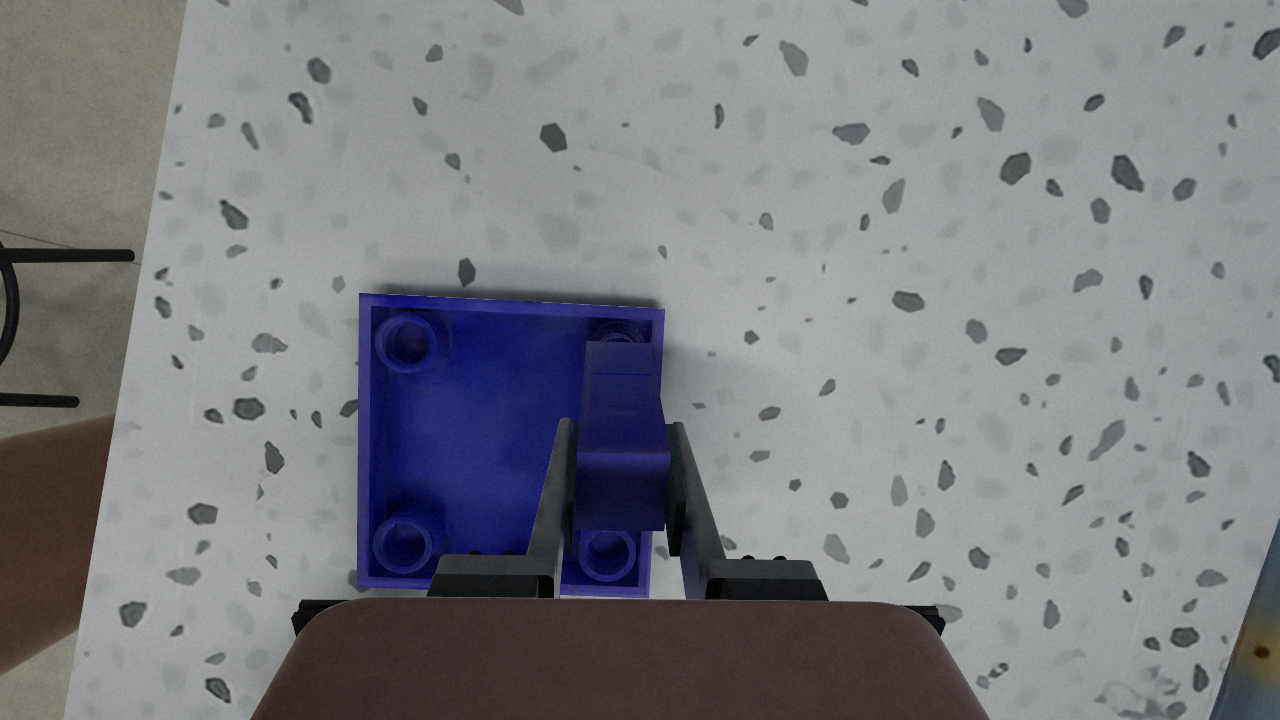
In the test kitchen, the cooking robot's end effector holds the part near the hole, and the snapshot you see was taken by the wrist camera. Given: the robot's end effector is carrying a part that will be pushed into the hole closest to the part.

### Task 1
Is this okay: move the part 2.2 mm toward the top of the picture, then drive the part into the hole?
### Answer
Not yet. That move goes the wrong way. Tilt the part's back end 17° toward the top of the picture, pivoting on its leading end. Move the part 2.2 mm toward the bottom of the picture. Then push it straight in.
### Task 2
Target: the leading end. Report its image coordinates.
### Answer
(616, 351)
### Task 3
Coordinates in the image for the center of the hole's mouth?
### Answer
(616, 353)
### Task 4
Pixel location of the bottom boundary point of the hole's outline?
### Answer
(616, 376)
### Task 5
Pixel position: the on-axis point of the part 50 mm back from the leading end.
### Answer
(617, 393)
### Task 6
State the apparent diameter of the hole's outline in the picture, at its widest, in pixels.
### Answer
47 px
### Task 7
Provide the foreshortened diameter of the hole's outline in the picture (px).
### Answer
45 px
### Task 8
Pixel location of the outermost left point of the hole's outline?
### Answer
(593, 353)
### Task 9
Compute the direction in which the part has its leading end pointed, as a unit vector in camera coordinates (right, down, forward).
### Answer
[-0.05, -0.38, 0.92]
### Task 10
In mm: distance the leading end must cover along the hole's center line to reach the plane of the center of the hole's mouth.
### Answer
Hard to tell from nearly end-on: about 0 to 28 mm. A side view would settle it.
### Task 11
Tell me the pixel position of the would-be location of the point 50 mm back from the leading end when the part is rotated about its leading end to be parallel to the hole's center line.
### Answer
(614, 361)
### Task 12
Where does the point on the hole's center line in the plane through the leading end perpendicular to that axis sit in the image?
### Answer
(616, 355)
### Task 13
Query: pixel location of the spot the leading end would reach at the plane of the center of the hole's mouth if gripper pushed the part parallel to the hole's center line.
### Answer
(616, 349)
